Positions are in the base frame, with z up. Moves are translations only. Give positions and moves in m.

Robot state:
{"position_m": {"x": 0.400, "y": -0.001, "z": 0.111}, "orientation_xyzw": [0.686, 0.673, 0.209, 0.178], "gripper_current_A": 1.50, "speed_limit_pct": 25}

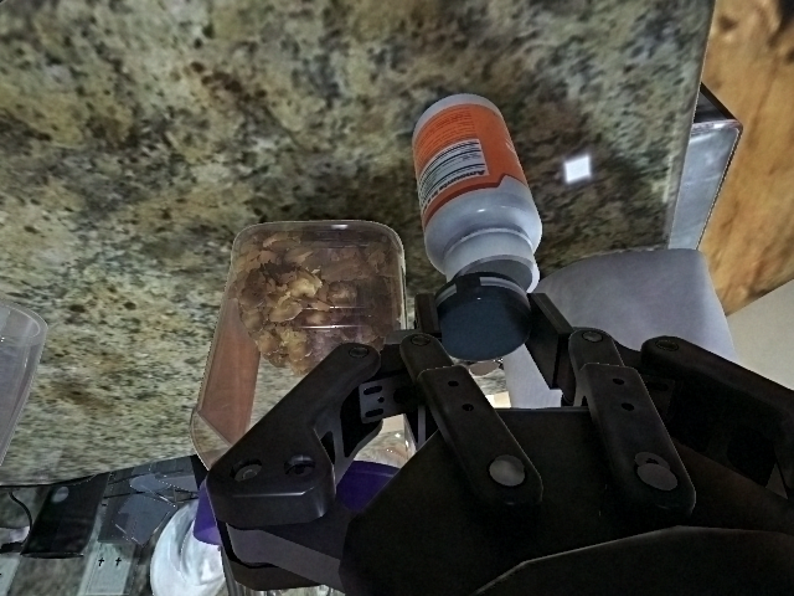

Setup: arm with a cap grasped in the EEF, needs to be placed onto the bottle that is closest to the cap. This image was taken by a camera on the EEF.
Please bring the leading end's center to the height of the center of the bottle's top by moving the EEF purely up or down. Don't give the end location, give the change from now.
{"x": 0.000, "y": 0.000, "z": -0.006}

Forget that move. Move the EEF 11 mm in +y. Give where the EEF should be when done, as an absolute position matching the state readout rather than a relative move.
{"x": 0.400, "y": 0.010, "z": 0.111}
